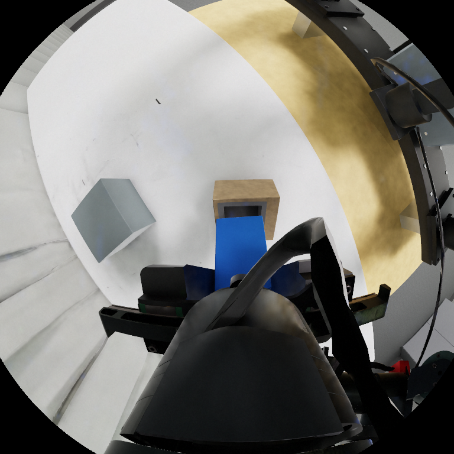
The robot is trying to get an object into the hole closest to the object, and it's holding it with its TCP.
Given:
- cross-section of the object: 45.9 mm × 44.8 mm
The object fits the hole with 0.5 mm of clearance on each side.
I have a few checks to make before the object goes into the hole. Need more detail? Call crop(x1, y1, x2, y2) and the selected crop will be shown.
crop(170, 150, 300, 280)
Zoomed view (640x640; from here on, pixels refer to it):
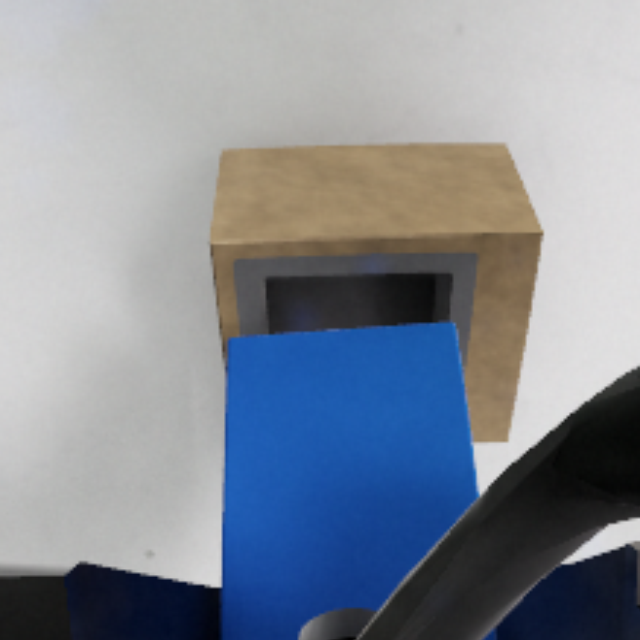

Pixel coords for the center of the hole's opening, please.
x=355, y=350

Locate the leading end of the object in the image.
x=346, y=391

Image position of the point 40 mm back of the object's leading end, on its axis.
x=356, y=565

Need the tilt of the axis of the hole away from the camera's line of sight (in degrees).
41°

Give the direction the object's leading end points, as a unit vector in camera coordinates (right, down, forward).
[-0.01, -0.83, 0.55]

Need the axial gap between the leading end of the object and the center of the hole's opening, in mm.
29 mm

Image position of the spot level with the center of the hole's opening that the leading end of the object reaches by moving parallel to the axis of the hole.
x=341, y=307

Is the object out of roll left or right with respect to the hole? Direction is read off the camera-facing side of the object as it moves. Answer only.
Left

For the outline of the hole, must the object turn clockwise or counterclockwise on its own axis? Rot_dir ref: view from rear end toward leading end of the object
Clockwise

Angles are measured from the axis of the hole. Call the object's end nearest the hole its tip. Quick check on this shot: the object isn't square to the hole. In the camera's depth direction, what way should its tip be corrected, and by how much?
Away from the camera, 14°

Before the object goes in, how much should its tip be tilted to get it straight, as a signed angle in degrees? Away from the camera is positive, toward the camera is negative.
+14°

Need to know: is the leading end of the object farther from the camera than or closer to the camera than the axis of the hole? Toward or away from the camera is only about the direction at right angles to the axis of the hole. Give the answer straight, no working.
Closer

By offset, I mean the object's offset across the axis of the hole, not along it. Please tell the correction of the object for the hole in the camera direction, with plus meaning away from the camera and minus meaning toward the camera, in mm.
+14 mm
